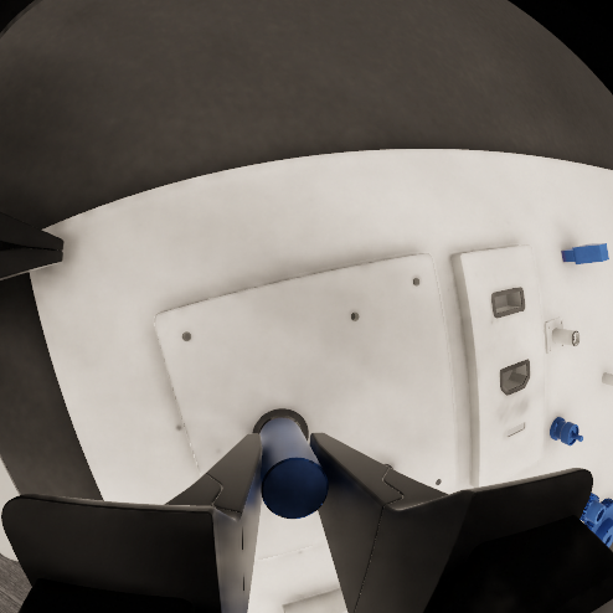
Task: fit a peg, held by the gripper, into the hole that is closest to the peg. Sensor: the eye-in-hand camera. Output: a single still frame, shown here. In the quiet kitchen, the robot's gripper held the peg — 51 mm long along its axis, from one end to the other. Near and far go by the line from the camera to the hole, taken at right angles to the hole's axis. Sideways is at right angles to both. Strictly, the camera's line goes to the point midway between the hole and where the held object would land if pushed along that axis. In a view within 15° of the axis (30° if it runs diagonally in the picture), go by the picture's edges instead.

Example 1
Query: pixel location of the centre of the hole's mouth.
(280, 436)
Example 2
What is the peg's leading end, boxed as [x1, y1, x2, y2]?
[259, 417, 302, 458]
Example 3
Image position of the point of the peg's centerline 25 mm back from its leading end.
(287, 459)
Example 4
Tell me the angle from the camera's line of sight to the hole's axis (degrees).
23
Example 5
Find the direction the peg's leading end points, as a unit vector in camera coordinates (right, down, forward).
[0.01, -0.09, 1.00]
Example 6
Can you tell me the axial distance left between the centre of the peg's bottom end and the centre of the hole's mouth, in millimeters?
2.2
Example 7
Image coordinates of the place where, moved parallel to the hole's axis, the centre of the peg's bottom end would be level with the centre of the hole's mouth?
(279, 436)
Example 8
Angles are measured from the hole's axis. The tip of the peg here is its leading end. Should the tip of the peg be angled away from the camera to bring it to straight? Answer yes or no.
no
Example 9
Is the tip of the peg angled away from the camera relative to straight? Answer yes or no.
yes
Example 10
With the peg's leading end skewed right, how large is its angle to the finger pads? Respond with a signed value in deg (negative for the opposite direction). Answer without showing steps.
1
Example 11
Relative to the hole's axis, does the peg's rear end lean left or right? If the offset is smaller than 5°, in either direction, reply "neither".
neither
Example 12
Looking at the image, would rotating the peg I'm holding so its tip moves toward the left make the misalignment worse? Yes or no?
No
